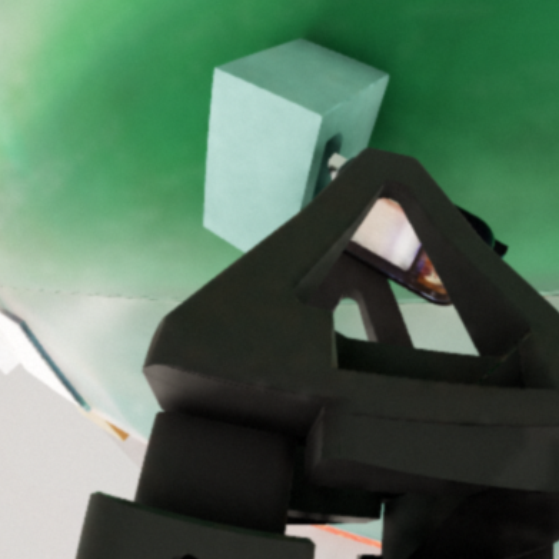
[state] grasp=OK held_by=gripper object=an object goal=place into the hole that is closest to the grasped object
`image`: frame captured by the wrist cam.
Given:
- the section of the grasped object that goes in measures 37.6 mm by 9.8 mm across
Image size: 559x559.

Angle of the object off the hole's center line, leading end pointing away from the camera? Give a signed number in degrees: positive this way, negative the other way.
0
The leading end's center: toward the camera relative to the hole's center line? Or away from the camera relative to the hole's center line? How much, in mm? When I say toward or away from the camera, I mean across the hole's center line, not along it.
5 mm toward
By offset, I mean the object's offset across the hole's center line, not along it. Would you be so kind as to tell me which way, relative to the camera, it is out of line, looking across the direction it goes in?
Toward the camera
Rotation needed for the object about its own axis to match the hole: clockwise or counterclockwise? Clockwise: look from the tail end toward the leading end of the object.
Clockwise
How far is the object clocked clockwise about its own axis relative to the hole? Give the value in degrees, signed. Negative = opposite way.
-15
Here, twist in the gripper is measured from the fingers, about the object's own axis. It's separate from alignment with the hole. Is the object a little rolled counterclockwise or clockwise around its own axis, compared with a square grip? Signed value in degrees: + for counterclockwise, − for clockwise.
+9
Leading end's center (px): x=325, y=190
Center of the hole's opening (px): x=322, y=188
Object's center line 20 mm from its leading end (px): x=385, y=223
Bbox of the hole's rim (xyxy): [302, 132, 342, 242]
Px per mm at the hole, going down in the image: 3.3
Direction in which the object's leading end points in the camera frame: [-0.85, -0.47, 0.23]
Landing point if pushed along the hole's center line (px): x=317, y=186
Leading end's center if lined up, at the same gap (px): x=329, y=192
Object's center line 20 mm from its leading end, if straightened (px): x=386, y=222
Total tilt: 1 deg
